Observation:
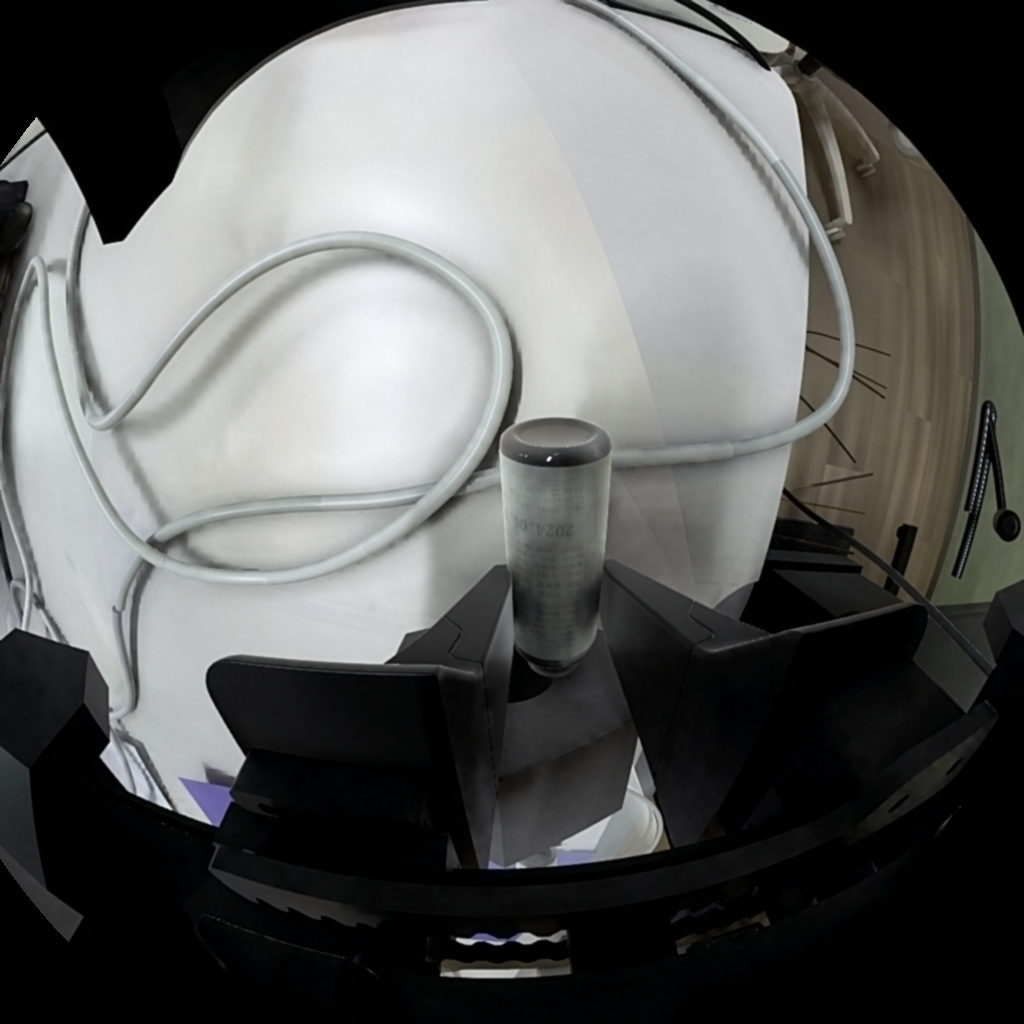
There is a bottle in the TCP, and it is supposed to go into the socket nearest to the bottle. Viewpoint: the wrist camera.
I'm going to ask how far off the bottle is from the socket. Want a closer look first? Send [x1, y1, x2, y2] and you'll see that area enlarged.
[360, 400, 840, 880]
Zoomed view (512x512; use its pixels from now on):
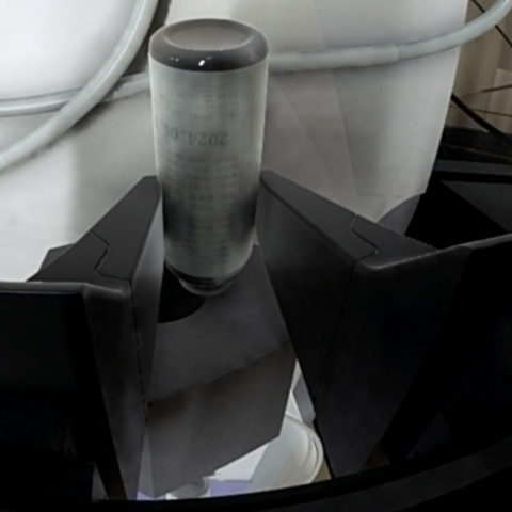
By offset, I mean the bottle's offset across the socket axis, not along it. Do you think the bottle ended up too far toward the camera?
No
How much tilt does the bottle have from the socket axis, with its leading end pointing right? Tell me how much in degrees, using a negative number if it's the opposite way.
1
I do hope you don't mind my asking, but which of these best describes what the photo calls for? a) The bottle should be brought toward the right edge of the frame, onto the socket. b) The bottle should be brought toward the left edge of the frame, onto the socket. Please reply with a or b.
b
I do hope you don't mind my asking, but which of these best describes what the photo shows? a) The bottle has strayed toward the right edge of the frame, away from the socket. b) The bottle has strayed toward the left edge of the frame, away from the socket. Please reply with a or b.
a
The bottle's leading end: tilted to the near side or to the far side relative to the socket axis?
Far side
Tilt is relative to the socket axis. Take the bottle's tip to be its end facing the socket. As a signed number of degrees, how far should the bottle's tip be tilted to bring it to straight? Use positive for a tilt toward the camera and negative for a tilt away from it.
+15°
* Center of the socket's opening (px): x=155, y=289
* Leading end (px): x=206, y=273
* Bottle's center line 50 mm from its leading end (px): x=208, y=121
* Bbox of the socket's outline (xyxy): [102, 260, 208, 323]
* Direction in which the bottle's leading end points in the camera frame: [0.05, 0.86, 0.51]
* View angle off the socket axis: 53°
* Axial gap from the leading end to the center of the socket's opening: 2.2 mm
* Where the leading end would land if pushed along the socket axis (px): x=206, y=279
